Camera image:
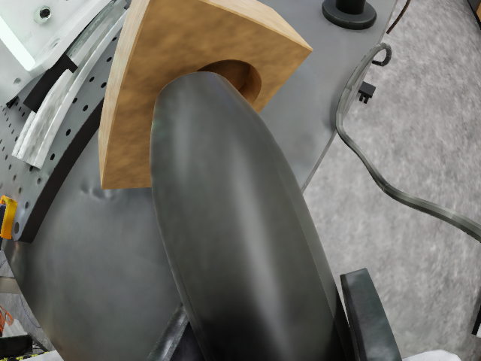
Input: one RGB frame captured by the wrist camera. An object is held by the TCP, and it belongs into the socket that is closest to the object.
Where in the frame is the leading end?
(192, 95)

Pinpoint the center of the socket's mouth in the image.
(221, 95)

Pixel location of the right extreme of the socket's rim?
(261, 80)

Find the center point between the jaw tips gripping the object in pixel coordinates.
(274, 312)

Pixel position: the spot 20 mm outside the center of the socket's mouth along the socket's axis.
(239, 136)

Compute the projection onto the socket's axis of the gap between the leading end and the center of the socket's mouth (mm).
4 mm

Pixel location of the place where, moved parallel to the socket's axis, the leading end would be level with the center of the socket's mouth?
(189, 87)

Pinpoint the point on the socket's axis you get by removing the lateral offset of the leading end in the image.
(224, 103)

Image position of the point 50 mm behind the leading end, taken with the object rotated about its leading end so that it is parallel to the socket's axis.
(246, 247)

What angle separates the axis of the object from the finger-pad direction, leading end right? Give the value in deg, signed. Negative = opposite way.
-6.1

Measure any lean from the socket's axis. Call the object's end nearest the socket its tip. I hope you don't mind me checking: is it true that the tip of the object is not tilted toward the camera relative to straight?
No

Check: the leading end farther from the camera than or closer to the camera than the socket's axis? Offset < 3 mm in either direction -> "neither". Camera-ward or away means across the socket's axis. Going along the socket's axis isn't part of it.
Closer

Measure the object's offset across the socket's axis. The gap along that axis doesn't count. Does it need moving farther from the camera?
Yes.
